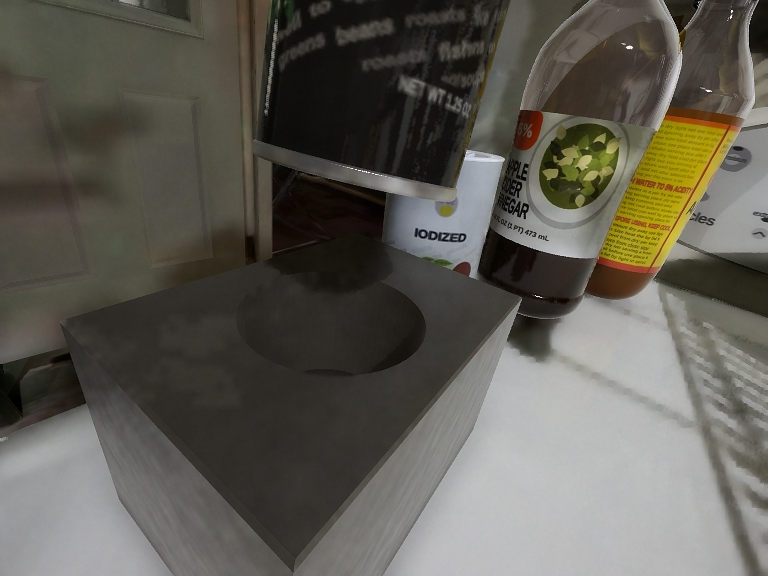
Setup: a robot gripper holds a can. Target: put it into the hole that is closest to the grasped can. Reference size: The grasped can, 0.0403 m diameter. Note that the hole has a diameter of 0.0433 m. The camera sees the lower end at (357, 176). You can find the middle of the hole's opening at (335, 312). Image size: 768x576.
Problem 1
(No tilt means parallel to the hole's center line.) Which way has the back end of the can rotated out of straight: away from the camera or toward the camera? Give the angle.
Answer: Away from the camera, 7°

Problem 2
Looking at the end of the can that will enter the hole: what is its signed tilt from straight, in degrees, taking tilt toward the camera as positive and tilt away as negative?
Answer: 7°

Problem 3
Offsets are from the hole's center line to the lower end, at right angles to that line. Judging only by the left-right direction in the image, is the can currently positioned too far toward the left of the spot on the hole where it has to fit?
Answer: No

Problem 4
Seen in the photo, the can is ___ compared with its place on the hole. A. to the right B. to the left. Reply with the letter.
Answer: A

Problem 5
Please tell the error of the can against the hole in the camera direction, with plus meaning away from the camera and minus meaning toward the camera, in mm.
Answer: +3 mm

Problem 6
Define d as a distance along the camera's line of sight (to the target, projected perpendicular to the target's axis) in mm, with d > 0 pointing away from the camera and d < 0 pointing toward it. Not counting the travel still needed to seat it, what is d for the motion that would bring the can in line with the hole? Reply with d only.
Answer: -3

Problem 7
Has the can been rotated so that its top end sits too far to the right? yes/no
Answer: yes

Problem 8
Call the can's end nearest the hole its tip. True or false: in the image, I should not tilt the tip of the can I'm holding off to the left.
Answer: True
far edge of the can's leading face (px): (355, 171)
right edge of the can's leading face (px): (450, 199)
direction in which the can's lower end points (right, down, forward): [-0.23, 0.91, 0.34]
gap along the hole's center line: 31 mm
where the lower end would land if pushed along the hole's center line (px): (343, 306)
